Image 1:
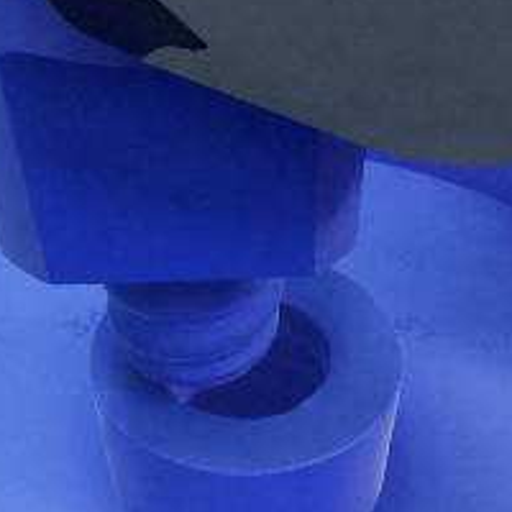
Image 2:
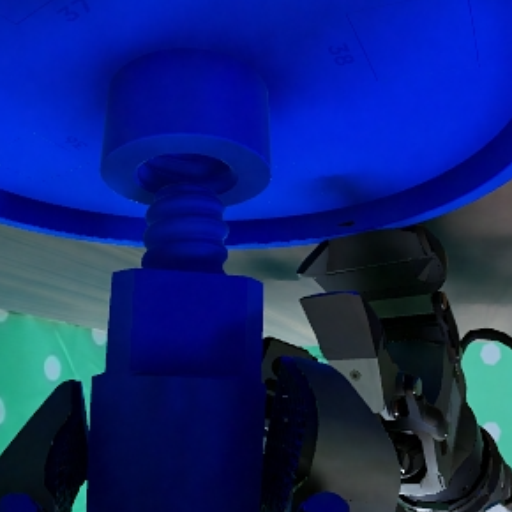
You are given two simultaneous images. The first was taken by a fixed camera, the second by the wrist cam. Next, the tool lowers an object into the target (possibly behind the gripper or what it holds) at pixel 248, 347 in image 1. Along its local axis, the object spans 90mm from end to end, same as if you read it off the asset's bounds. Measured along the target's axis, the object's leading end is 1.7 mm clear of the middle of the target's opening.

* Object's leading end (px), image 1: (197, 347)
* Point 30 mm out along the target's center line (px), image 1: (244, 159)
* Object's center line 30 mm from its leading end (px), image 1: (179, 149)
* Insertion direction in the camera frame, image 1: [-0.10, 0.68, 0.72]
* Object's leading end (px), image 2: (187, 195)
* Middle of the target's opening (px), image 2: (186, 178)
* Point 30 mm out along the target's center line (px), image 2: (182, 291)
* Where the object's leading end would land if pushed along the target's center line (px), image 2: (187, 190)
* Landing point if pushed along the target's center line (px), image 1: (198, 355)
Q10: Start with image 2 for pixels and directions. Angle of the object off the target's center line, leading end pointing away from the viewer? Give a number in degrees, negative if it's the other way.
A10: 0
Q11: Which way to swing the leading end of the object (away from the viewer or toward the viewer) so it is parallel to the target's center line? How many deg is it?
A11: 0 degrees
